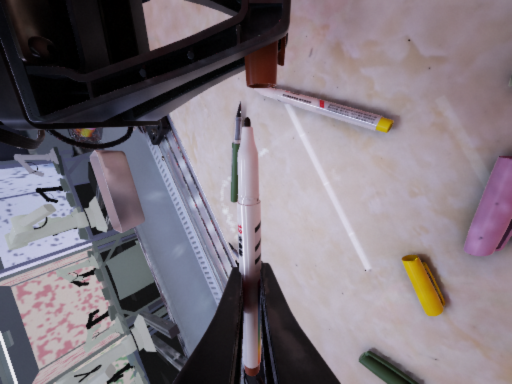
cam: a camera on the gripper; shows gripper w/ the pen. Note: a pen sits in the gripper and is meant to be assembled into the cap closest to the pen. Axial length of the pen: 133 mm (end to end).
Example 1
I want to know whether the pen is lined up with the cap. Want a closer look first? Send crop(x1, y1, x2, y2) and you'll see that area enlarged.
crop(160, 60, 320, 220)
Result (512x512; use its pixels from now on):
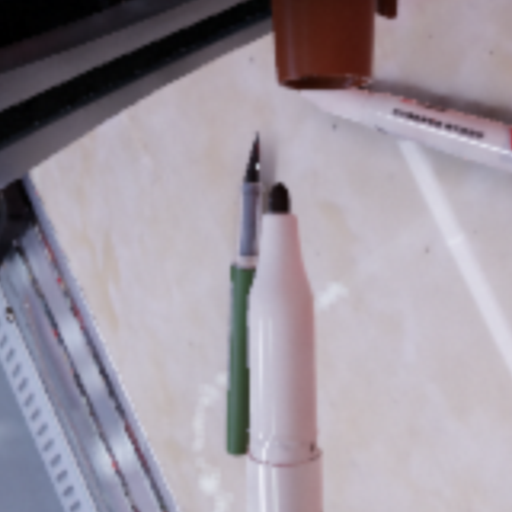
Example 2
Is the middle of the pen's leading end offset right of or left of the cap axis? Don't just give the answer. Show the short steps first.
Leading end at (279, 182), cap at (324, 83)
Gap along the axis ≈ 10.3 mm
Pushed straight in, it lands at (275, 81)
Its miss has a component of 48.8 px left
Scale that way ≈ 9.03 px/mm
Offset = 48.8 / 9.03 = 5.4 mm
Answer: left
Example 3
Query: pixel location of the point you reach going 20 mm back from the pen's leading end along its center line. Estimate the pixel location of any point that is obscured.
(282, 354)
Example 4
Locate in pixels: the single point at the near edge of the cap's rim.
(326, 76)
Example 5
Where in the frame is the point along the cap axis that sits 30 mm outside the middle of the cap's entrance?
(327, 346)
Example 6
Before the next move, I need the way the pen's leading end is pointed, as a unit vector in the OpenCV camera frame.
[-0.01, -0.95, -0.30]
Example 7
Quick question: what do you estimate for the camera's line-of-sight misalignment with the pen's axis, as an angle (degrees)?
87
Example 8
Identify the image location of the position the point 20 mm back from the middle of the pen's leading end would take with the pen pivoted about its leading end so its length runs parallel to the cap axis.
(285, 353)
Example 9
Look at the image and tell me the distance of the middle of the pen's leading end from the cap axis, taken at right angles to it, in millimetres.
5.7
